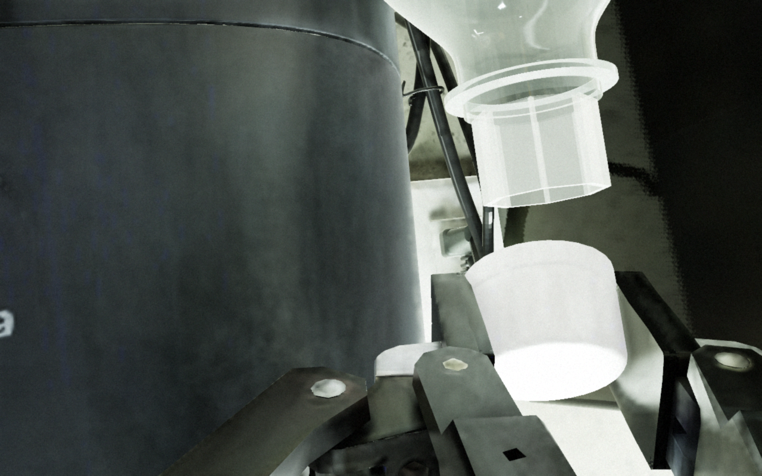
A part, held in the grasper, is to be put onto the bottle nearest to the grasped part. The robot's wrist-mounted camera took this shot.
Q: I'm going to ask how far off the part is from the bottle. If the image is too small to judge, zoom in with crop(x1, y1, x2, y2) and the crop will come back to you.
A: crop(340, 140, 660, 460)
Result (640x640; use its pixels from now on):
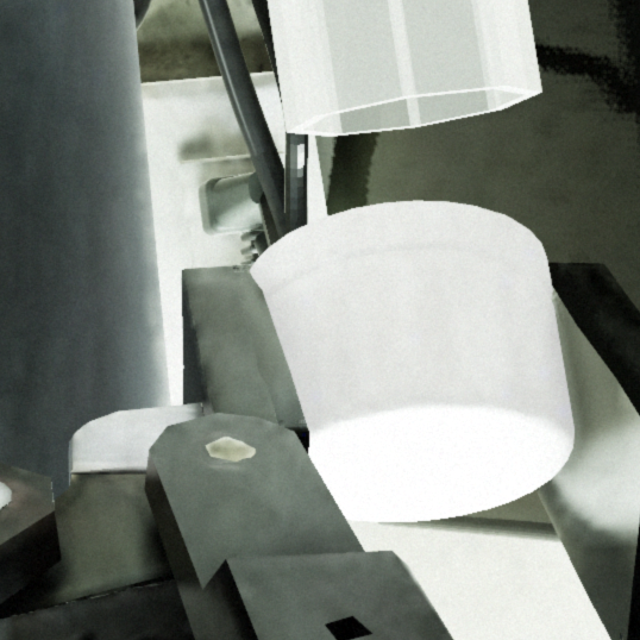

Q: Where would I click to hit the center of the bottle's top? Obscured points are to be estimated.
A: (412, 113)

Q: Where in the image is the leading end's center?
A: (393, 279)

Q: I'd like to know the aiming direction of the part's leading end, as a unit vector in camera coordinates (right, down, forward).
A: [-0.02, -0.84, 0.54]

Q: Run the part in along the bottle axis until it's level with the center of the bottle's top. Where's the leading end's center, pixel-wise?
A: (370, 127)

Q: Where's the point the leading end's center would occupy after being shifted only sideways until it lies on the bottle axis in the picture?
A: (437, 271)

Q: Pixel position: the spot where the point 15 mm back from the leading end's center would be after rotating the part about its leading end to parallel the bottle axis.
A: (417, 433)

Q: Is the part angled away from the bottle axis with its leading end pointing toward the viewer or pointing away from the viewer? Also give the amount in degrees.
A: Away, 28 deg

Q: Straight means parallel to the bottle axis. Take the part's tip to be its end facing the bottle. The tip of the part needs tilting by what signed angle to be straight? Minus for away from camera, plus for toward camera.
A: +28°

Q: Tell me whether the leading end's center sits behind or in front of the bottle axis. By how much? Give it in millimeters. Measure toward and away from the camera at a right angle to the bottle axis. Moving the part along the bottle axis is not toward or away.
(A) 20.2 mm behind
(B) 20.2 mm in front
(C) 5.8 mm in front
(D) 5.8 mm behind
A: D
